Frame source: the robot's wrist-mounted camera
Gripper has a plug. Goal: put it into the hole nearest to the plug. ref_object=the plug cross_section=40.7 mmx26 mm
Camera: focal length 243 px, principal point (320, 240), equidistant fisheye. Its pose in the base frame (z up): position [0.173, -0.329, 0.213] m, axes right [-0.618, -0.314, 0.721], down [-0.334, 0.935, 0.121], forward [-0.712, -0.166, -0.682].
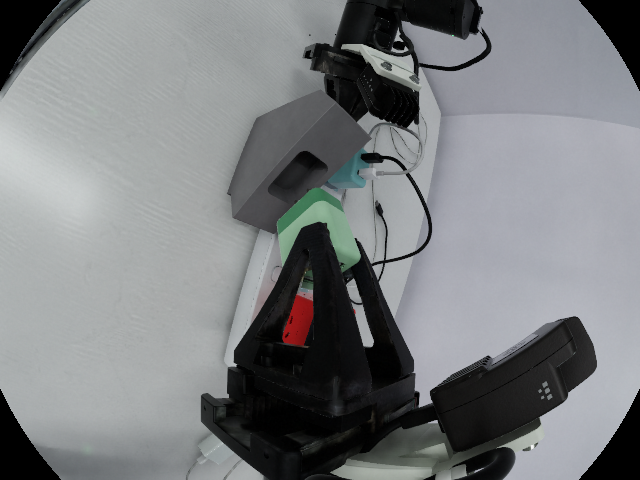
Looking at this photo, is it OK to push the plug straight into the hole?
Not yet. Tilt the plug's tail end 6 degrees right, pivoting on its leading end. Then slide it straight in.
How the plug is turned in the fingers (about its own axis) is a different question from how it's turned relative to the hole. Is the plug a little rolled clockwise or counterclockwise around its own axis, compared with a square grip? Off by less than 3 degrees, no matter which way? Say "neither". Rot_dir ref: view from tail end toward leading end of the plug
neither
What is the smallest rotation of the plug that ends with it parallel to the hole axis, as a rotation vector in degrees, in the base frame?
[5, -2, 2]
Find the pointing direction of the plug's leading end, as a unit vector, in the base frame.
[-0.04, -0.76, -0.65]
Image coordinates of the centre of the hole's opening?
(297, 179)
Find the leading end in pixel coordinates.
(303, 196)
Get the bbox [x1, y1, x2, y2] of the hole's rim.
[264, 147, 331, 206]
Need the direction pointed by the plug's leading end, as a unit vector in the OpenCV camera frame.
[-0.21, -0.78, 0.60]
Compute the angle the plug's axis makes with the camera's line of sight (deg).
42 degrees
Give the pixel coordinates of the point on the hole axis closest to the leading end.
(305, 196)
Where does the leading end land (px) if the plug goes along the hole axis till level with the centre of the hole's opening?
(296, 179)
